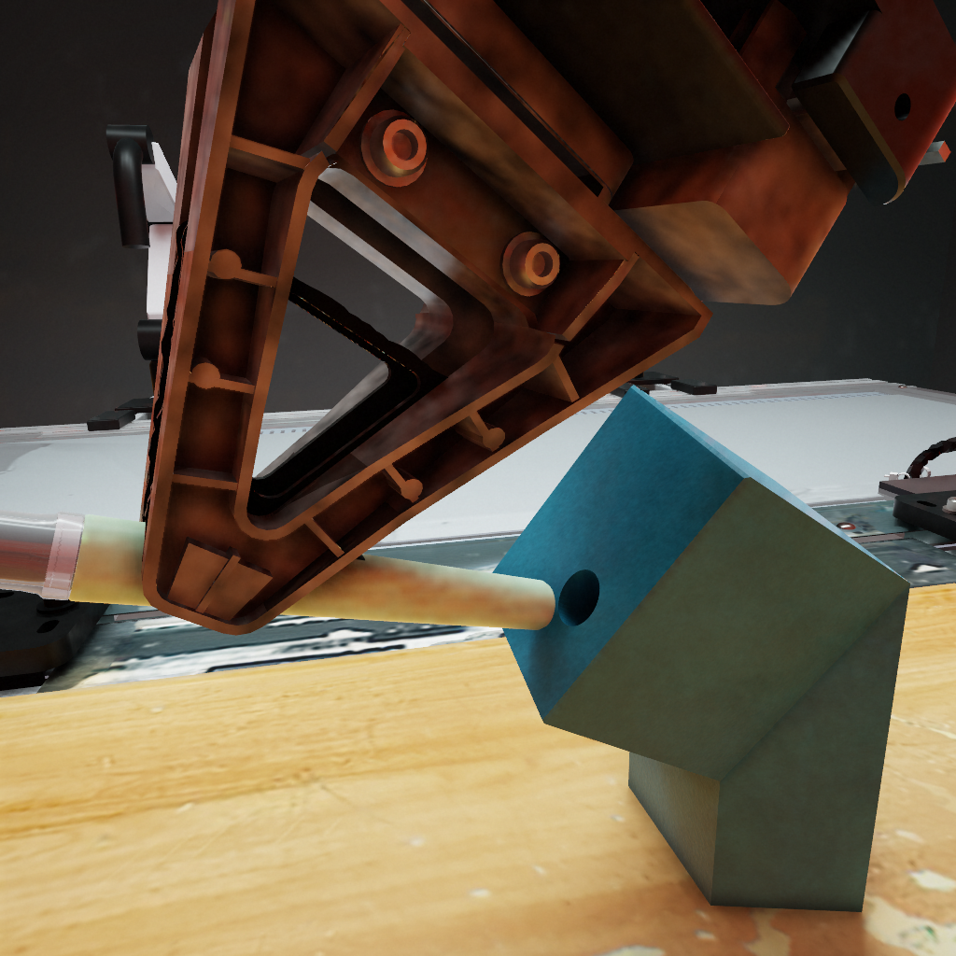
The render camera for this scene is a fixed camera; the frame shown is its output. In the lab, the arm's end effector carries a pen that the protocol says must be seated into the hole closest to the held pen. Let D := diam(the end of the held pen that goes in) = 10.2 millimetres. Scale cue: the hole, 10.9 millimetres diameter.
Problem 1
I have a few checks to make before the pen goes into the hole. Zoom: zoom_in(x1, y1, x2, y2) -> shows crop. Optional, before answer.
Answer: zoom_in(410, 490, 660, 740)
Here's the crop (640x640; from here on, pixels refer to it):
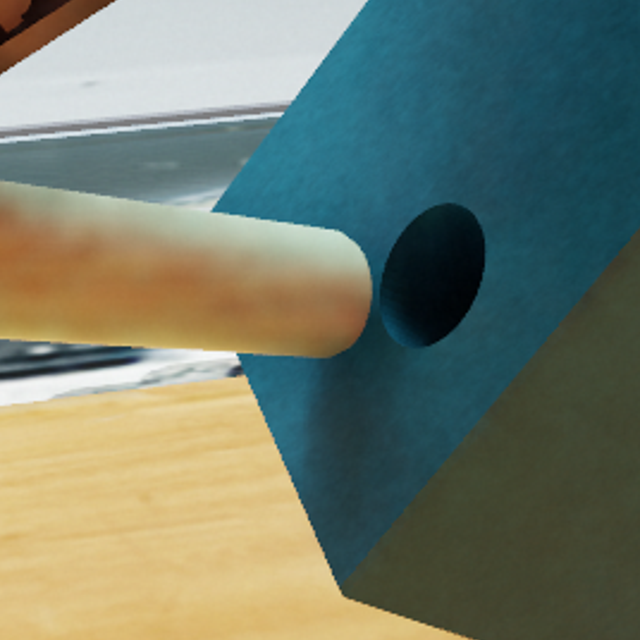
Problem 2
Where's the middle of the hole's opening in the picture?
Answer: (431, 274)
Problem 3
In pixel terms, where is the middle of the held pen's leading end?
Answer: (338, 294)
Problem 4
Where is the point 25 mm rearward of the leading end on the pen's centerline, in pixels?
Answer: (44, 264)
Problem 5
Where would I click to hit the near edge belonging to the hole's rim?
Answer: (477, 293)
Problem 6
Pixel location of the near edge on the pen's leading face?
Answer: (376, 311)
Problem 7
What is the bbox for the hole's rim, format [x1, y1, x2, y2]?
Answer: [379, 203, 485, 347]
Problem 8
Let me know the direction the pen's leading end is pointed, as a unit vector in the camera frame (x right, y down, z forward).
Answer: [0.84, 0.18, 0.51]
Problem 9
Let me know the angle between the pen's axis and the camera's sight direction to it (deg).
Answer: 52.8 degrees
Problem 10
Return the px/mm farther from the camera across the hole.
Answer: 8.8
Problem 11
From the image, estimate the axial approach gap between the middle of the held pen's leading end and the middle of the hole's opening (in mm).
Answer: 2 mm
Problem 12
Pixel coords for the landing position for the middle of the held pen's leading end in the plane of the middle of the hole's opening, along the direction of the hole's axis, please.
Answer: (360, 303)
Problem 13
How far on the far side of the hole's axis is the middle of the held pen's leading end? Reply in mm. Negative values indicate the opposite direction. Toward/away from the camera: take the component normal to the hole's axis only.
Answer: 6
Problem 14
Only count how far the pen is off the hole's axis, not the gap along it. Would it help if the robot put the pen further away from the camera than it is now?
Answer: No
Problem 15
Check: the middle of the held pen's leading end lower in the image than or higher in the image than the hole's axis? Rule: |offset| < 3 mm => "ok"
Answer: lower
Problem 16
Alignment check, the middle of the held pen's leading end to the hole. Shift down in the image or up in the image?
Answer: up
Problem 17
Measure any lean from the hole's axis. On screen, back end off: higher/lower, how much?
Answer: Lower, 13.7°
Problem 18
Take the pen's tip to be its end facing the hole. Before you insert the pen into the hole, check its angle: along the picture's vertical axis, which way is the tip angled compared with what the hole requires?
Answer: Up
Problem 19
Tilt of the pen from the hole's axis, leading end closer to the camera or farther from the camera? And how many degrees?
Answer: farther, 2.4 degrees
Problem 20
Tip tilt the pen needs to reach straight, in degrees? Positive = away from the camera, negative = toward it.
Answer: -2.4°
